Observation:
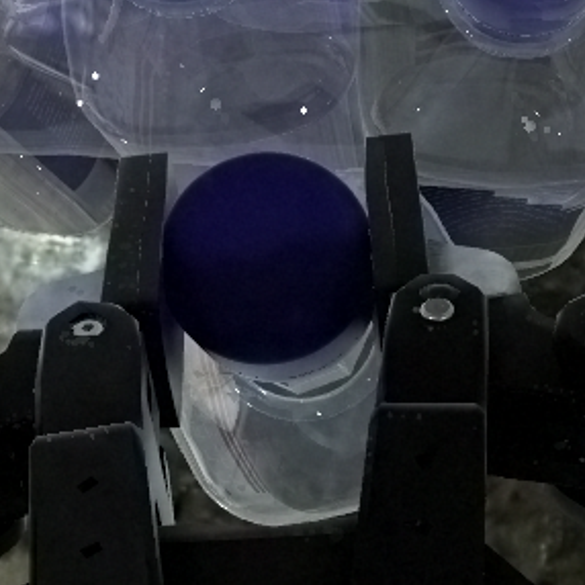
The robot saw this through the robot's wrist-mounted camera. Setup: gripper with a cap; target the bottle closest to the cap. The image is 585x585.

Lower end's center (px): (278, 283)
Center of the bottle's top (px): (292, 309)
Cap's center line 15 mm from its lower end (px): (266, 259)
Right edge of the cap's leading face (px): (379, 282)
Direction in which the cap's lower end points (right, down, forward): [0.04, 0.27, 0.96]
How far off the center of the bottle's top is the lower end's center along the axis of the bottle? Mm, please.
Can't tell exactly from nearly end-on: roughly 0 to 19 mm. A look from the side would help.
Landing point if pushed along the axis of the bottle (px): (286, 295)
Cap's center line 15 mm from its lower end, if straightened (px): (268, 266)
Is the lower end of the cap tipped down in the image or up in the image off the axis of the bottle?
Down
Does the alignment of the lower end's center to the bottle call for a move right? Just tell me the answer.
Yes
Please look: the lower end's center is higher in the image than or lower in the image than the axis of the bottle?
Higher
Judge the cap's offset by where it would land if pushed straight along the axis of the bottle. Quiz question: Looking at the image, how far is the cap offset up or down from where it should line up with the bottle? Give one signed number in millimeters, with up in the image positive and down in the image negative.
+2 mm
